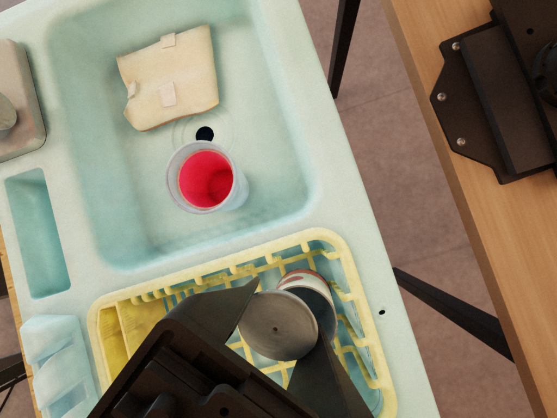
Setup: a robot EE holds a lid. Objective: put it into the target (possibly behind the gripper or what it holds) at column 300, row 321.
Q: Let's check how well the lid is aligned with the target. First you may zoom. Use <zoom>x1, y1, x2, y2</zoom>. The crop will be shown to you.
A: <zoom>200, 218, 400, 418</zoom>
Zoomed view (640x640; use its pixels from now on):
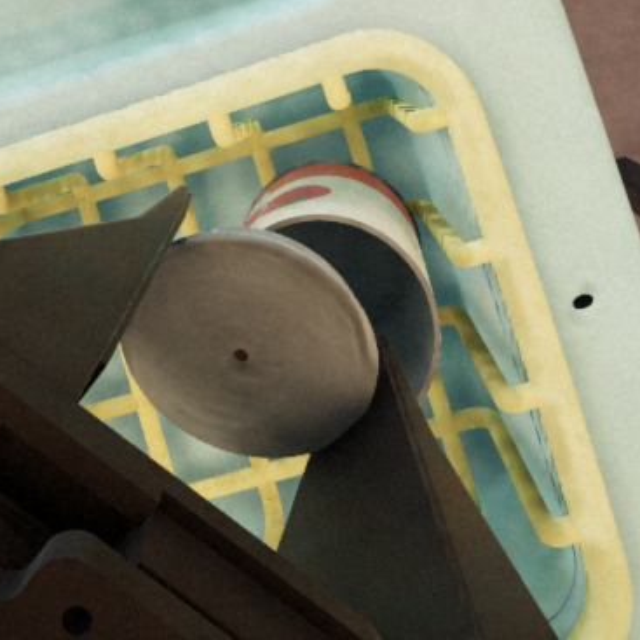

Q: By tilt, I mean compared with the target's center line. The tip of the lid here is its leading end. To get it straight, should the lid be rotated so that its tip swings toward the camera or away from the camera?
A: Away from the camera

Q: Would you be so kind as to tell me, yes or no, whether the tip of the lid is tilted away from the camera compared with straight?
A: No

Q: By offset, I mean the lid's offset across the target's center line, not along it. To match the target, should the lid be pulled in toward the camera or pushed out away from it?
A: Pushed out

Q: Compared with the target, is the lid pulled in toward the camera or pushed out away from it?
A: Pulled in

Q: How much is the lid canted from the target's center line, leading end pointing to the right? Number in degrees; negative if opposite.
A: 4

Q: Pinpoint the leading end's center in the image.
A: (252, 325)

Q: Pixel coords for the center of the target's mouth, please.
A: (322, 331)

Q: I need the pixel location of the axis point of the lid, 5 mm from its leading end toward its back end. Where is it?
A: (245, 344)

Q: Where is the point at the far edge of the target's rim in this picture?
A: (303, 442)

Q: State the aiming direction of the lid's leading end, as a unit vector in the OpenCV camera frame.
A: [0.23, -0.29, 0.93]

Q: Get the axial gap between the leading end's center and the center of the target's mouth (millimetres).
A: 10.5

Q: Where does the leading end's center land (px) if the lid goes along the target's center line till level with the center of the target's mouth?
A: (257, 305)
